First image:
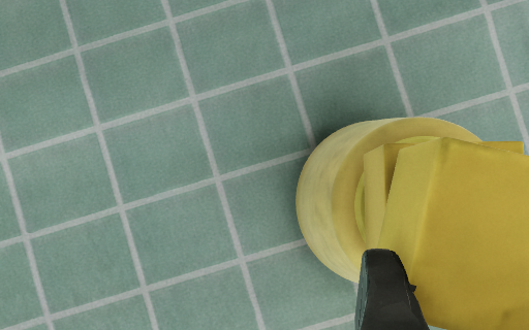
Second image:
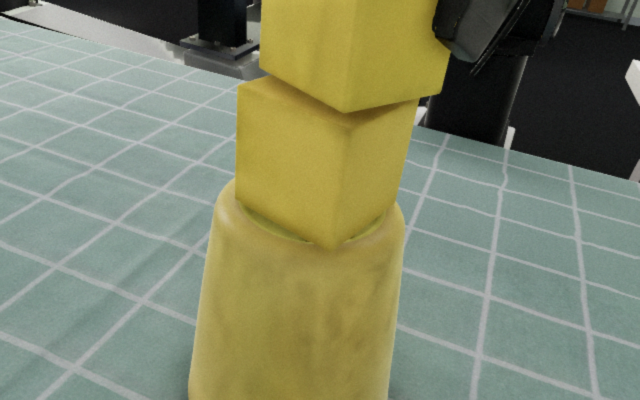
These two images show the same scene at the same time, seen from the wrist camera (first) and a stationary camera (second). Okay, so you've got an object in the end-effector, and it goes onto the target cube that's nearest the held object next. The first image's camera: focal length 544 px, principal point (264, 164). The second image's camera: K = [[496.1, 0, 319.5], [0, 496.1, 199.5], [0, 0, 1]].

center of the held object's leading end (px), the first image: (452, 232)
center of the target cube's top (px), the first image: (456, 210)
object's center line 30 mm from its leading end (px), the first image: (506, 246)
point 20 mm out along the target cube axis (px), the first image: (486, 213)
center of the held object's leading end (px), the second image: (348, 81)
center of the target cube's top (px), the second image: (331, 89)
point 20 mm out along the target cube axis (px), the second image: (342, 9)
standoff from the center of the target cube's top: 1.6 mm
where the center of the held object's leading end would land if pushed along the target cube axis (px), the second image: (347, 87)
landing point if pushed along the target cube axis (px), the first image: (450, 231)
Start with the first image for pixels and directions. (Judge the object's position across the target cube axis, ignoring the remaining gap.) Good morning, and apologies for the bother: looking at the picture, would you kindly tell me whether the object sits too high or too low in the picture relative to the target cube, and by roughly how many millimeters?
Too low, by 5.5 mm
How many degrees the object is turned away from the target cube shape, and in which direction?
14° clockwise
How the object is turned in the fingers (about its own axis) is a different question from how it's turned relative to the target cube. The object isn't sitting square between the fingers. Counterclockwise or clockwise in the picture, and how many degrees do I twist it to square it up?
Counterclockwise, 12°
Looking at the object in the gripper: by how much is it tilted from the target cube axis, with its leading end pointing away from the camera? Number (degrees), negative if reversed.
-1
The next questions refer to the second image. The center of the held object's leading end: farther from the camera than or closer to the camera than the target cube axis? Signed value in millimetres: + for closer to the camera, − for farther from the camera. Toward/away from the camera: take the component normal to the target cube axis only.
-3.7
